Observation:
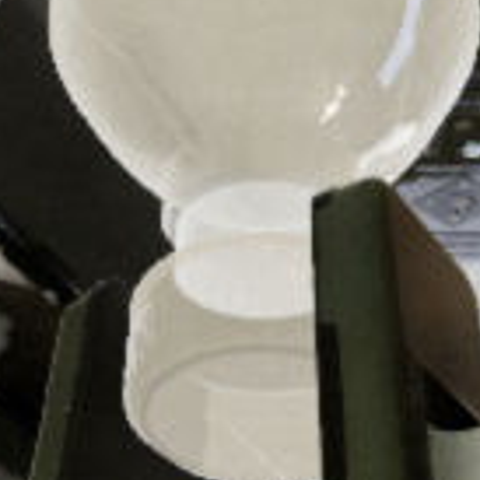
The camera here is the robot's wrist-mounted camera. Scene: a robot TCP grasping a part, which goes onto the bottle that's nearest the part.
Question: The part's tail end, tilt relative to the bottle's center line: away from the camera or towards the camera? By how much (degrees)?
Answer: Towards, 9°
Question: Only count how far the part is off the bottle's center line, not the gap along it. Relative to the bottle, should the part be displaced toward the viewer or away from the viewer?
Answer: Away from the viewer
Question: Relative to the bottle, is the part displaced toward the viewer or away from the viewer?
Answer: Toward the viewer
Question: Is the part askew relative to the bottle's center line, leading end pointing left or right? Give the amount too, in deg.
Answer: Right, 1°
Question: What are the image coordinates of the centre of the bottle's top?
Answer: [264, 276]
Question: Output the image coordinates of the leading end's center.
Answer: [267, 320]
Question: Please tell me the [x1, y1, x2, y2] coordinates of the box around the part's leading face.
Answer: [130, 229, 403, 397]
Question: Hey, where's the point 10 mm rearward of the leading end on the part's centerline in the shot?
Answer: [265, 407]
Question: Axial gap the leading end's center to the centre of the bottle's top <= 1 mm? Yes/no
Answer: No
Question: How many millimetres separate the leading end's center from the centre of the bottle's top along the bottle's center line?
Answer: 13.1 mm
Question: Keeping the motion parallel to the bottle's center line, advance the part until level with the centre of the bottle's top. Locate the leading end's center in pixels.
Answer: [265, 212]
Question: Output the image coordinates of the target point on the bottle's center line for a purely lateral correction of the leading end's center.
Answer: [265, 379]
